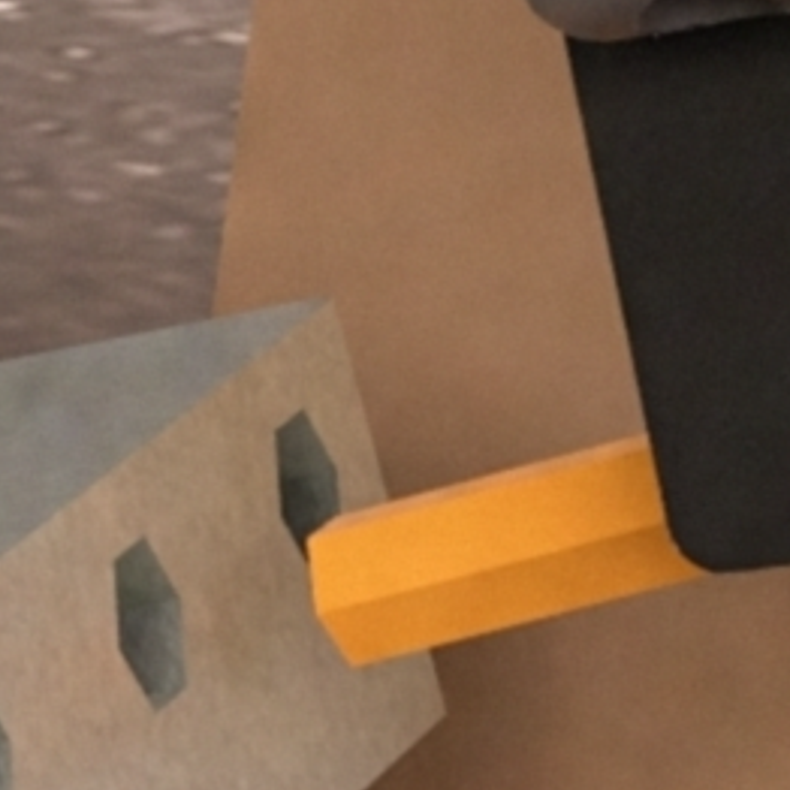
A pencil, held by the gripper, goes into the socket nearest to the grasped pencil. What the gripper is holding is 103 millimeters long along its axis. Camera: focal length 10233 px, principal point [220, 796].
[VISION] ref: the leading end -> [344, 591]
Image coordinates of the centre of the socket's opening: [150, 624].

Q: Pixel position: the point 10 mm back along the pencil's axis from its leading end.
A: [524, 544]

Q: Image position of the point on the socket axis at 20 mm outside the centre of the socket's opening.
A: [526, 553]

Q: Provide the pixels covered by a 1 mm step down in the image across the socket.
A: 20.5

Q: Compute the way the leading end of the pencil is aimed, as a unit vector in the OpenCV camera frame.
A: [-0.87, 0.22, 0.43]

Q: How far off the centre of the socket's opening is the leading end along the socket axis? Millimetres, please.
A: 7.1 mm

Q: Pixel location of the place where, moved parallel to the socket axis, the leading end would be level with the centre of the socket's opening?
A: [213, 616]

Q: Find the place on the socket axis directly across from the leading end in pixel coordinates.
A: [282, 599]

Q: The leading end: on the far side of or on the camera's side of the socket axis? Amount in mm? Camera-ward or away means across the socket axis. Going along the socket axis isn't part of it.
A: 8.0 mm to the far side

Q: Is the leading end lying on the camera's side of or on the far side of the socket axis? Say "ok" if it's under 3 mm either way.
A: Far side

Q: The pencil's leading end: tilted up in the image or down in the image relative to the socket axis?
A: Down

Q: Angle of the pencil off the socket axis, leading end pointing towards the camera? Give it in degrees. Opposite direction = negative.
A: -3
